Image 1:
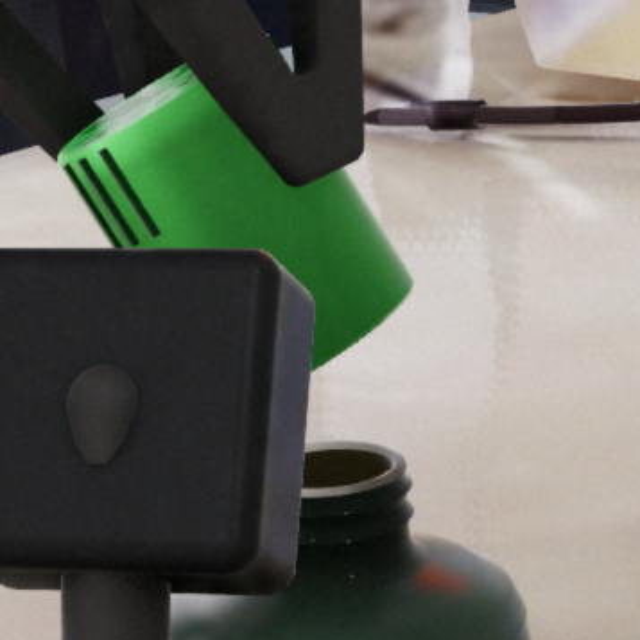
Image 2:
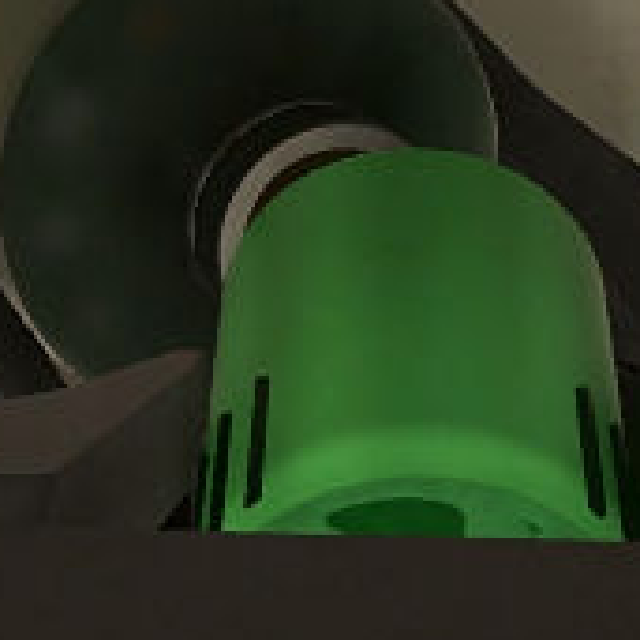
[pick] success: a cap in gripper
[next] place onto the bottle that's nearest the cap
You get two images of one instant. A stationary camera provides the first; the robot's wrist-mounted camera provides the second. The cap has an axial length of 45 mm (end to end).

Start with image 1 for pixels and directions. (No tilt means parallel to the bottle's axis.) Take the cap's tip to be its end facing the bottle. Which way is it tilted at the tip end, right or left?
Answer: right

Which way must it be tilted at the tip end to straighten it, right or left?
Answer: left

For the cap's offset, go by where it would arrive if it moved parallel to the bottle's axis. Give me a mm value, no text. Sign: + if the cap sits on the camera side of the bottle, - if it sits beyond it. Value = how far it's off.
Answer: 0.7

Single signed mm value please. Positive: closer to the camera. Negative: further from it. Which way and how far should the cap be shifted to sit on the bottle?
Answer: -0.7

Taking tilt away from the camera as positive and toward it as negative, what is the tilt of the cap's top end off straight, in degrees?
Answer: +3°

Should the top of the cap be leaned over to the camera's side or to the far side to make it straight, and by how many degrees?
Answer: To the camera's side, 3 degrees.

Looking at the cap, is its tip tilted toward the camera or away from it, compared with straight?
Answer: toward
